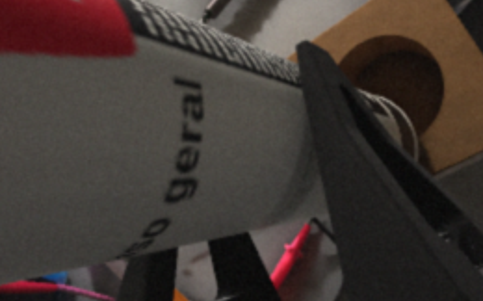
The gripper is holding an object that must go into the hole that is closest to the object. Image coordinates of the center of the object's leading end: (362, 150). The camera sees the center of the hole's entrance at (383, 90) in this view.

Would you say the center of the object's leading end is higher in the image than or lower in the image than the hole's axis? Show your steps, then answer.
Leading end at (362, 150), hole at (383, 90)
Gap along the axis ≈ 2.6 mm
Pushed straight in, it lands at (364, 150)
Its miss has a component of 62.6 px down in the image
Scale that way ≈ 2.07 px/mm
Offset = 62.6 / 2.07 = 30.2 mm
Answer: lower
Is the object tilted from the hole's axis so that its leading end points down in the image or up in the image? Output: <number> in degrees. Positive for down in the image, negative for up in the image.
-1
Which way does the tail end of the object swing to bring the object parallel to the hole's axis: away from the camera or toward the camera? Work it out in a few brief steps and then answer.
If it were straight, the object would be seen about 18° from end-on
It's seen about 21° from end-on
Its tail end leans 21 - 18 = 3° away from the camera, so its leading end points toward the camera
Answer: toward
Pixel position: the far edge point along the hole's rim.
(333, 75)
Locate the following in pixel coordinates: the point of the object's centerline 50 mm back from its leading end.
(314, 145)
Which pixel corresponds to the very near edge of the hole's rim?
(440, 108)
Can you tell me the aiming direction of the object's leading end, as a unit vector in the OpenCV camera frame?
[0.53, 0.09, 0.84]
